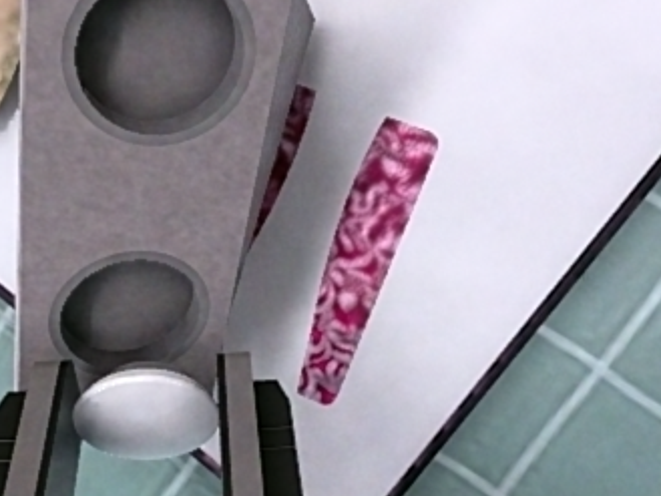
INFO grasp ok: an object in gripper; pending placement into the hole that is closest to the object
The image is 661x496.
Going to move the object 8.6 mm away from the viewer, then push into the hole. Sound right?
Not yet. That move goes the wrong way. Swing the object's rear end 13 degrees to the right and 8 degrees toward the viewer, pivoting on its leading end. Move the object 8.6 mm toward the viewer. Then push it straight in.
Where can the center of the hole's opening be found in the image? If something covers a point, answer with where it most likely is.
(131, 317)
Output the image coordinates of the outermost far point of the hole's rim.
(143, 366)
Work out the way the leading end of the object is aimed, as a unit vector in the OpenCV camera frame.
[-0.05, -0.67, 0.74]
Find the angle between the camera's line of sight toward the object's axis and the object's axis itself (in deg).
56 degrees
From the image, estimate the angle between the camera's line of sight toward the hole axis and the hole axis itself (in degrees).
41 degrees
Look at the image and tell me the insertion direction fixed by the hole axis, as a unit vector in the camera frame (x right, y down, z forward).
[-0.27, -0.51, 0.81]
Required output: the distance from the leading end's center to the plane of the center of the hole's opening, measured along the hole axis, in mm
13.2 mm
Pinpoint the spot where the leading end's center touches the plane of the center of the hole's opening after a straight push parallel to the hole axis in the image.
(138, 346)
